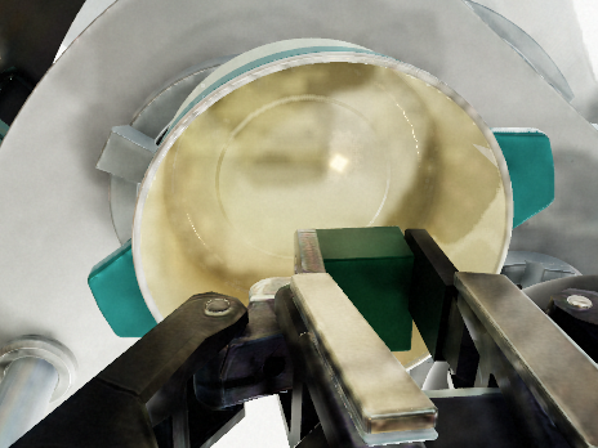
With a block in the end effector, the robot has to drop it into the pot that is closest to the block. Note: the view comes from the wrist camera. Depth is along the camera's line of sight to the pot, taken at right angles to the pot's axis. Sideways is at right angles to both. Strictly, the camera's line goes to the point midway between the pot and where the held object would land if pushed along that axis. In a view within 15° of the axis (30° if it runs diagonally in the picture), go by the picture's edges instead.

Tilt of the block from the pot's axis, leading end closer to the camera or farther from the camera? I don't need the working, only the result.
Farther
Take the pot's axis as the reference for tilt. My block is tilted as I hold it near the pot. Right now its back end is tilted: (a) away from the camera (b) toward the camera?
b
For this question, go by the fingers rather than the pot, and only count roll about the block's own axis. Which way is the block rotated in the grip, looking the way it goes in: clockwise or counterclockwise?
counterclockwise
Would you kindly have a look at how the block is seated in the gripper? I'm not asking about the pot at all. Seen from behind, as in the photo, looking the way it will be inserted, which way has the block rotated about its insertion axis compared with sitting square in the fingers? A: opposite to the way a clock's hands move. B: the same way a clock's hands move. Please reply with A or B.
A
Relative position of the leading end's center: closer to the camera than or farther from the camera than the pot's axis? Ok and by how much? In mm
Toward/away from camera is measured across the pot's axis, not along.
Farther, 9.7 mm
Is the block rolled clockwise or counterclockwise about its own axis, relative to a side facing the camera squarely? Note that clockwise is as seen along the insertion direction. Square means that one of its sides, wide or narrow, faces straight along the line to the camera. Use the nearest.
Clockwise
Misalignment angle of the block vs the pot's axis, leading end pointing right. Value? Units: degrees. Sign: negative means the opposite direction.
2
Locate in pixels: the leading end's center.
x=352, y=271
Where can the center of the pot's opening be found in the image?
x=329, y=248
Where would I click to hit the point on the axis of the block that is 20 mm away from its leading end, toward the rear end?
x=362, y=304
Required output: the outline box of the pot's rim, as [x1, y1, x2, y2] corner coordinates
[140, 61, 506, 391]
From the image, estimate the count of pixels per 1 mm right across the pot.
3.1
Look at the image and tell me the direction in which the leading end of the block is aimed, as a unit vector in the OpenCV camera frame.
[-0.05, -0.36, 0.93]
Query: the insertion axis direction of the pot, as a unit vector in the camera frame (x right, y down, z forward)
[-0.11, -0.41, 0.91]
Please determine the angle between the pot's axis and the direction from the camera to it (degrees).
31 deg
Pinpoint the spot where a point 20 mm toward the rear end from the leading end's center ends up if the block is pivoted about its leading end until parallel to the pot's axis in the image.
x=366, y=307
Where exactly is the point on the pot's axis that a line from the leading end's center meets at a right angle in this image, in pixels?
x=330, y=253
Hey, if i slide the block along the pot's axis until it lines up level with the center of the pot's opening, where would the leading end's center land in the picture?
x=350, y=267
